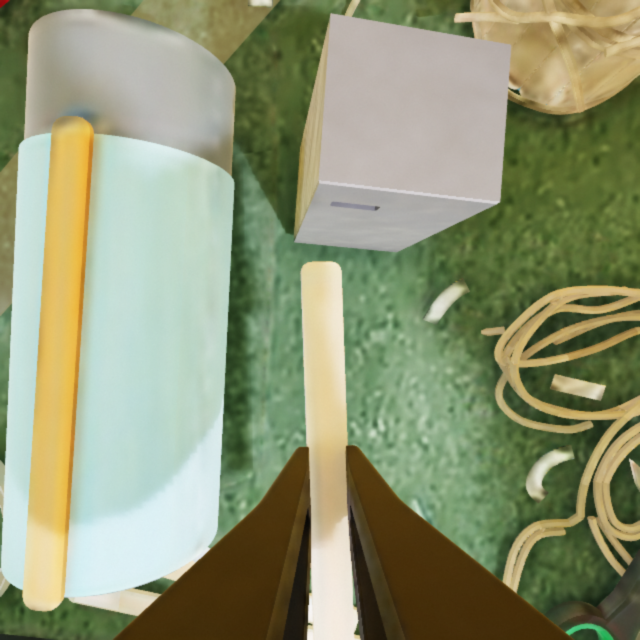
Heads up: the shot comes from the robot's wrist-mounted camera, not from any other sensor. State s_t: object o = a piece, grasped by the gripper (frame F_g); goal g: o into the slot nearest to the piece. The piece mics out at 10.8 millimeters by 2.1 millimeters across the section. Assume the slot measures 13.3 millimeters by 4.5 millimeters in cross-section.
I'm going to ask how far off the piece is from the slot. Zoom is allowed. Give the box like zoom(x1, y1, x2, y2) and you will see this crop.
zoom(150, 130, 430, 410)
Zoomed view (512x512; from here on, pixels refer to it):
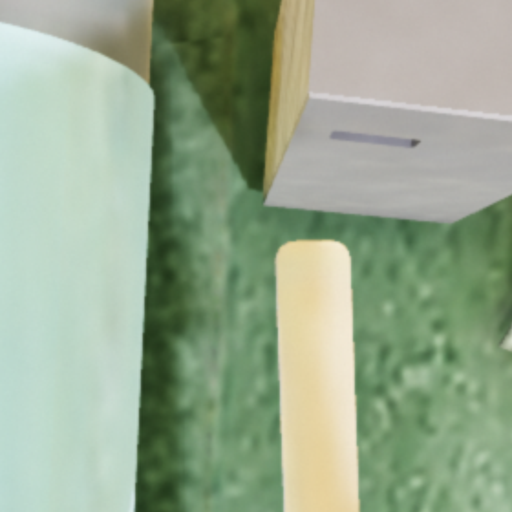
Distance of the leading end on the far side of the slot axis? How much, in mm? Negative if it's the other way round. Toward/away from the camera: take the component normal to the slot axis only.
-2.6
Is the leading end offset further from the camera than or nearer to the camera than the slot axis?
Nearer
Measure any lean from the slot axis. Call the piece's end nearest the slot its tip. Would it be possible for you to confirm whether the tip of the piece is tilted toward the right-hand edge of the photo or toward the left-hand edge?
It is tilted toward the left-hand edge.
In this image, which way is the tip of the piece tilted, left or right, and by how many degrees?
Left, 6.1 degrees
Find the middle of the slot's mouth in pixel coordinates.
[374, 139]
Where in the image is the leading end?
[312, 241]
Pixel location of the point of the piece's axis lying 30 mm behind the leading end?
[319, 447]
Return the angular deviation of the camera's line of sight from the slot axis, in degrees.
74.5°
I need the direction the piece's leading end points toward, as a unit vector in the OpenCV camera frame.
[-0.03, -1.00, 0.00]
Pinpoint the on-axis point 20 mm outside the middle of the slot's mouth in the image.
[364, 273]
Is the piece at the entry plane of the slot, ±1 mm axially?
No
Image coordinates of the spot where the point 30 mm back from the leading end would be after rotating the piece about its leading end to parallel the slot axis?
[297, 447]
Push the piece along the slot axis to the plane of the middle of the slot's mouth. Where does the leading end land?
[320, 131]
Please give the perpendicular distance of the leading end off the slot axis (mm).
8.5 mm
